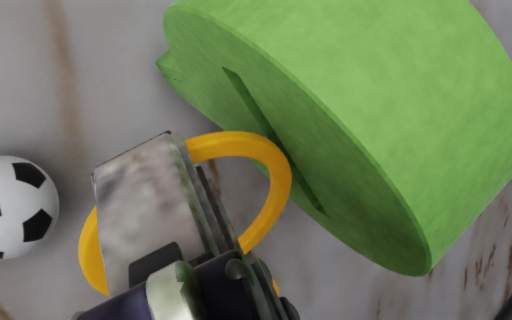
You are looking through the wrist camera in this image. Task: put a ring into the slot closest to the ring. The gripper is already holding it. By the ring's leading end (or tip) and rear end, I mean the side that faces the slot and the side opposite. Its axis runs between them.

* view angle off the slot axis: 77 degrees
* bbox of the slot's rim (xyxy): [220, 65, 330, 219]

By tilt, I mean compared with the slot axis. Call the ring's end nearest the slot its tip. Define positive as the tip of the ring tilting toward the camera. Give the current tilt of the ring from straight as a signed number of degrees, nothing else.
4
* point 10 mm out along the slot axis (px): (257,177)
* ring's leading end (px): (286,160)

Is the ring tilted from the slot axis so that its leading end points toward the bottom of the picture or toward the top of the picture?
down

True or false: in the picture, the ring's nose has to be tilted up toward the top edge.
True

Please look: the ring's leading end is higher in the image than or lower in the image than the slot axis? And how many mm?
2 mm lower
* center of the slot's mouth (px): (282,152)
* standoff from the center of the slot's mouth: 1 mm

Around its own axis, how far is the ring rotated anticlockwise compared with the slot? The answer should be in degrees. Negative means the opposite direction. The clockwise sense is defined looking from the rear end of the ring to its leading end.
-15
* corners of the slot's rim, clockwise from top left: (220,65), (237,73), (330,219), (314,207)

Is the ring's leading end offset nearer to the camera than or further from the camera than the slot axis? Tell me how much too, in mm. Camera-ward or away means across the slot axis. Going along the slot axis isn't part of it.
1 mm further
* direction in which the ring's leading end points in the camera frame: [0.83, -0.56, 0.10]
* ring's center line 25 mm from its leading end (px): (212,210)
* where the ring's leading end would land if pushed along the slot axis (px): (288,158)
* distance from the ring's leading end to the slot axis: 2 mm
